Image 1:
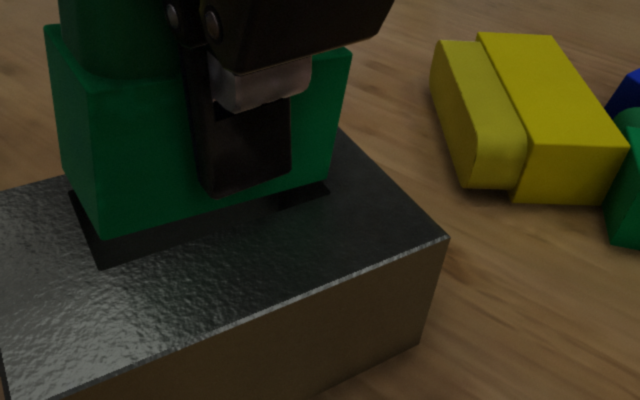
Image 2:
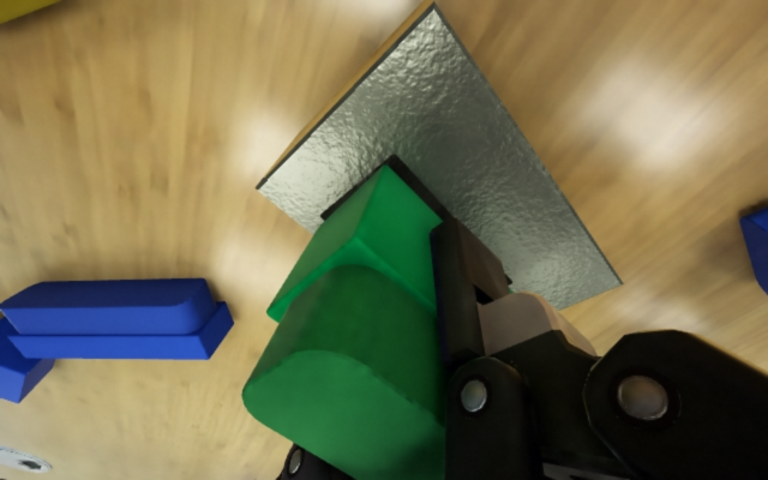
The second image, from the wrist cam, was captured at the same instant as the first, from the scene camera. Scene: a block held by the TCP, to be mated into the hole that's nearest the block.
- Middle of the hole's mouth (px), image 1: [202, 192]
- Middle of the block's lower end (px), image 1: [200, 172]
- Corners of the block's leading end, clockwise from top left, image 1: [60, 166], [272, 123], [328, 178], [101, 242]
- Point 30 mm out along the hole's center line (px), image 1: [193, 98]
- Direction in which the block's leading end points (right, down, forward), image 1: [-0.16, 0.78, 0.61]
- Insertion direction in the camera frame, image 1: [-0.06, 0.75, 0.66]
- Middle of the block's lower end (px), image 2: [421, 264]
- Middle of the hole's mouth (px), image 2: [421, 251]
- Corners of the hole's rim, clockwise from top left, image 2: [318, 215], [394, 152], [513, 282], [439, 318]
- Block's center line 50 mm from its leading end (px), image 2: [407, 415]
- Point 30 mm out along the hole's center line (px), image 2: [423, 322]
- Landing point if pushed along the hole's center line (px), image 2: [420, 250]
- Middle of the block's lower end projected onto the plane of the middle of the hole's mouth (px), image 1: [202, 191]
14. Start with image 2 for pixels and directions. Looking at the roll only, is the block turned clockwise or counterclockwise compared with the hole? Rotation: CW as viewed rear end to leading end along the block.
Counterclockwise
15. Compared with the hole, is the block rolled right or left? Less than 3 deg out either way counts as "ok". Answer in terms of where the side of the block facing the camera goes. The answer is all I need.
Left
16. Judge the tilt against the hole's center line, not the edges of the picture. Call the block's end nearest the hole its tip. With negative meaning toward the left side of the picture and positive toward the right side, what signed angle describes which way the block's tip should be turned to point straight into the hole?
-4°
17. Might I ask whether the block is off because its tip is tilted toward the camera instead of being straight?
No
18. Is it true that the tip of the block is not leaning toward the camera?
Yes
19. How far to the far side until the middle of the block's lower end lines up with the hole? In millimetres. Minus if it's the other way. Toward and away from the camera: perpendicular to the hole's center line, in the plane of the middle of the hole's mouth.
+0.1
